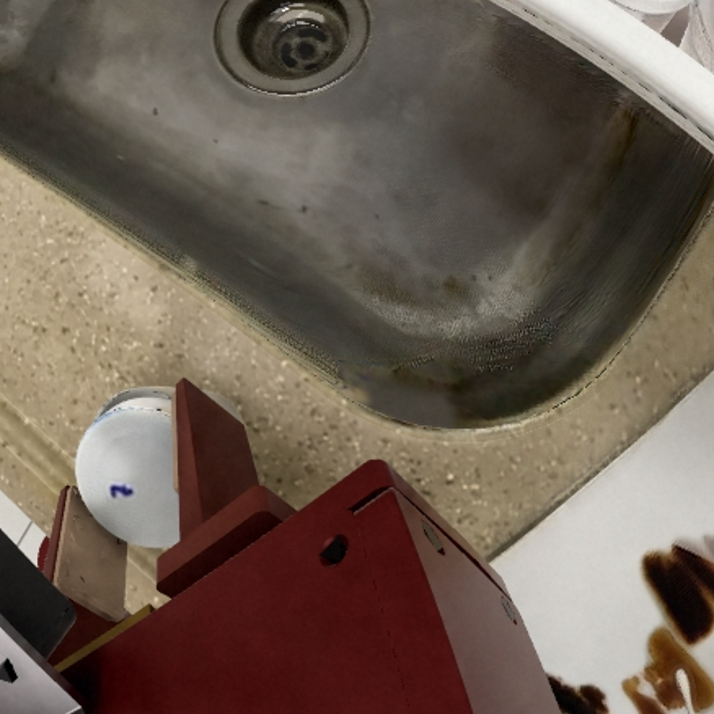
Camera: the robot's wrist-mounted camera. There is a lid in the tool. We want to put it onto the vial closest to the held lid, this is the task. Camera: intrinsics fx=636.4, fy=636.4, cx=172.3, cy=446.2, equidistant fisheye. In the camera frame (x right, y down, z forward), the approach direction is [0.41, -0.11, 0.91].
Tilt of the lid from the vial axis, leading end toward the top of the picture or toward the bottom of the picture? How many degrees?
14° up
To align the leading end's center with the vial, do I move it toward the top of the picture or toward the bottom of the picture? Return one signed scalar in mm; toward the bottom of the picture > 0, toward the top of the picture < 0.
-6
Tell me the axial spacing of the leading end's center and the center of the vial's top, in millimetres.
8
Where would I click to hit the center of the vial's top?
[142, 451]
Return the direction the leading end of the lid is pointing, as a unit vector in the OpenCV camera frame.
[0.30, -0.33, 0.89]
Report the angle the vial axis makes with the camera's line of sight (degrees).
28
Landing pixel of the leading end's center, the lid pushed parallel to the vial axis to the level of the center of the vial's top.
[166, 464]
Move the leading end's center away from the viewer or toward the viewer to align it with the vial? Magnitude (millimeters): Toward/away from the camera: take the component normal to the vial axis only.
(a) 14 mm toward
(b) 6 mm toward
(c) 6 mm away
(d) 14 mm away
c
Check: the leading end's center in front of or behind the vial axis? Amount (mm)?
6 mm in front
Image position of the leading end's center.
[155, 468]
